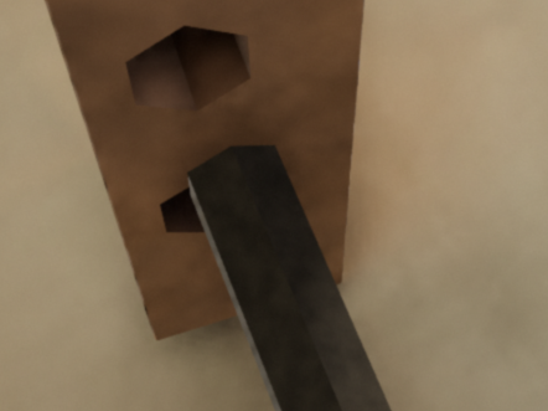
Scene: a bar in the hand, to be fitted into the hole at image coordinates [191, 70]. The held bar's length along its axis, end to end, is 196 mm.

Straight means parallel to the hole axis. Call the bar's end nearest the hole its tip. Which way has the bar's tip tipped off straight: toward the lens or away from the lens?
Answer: Toward the lens, by 7°.

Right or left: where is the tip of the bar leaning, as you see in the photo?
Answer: left

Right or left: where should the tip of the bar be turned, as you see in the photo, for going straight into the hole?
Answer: right

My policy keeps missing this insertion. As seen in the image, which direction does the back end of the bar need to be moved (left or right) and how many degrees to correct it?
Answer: Left, 3 degrees

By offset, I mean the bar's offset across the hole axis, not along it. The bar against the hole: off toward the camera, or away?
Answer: away

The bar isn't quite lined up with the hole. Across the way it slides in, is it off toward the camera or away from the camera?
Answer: away
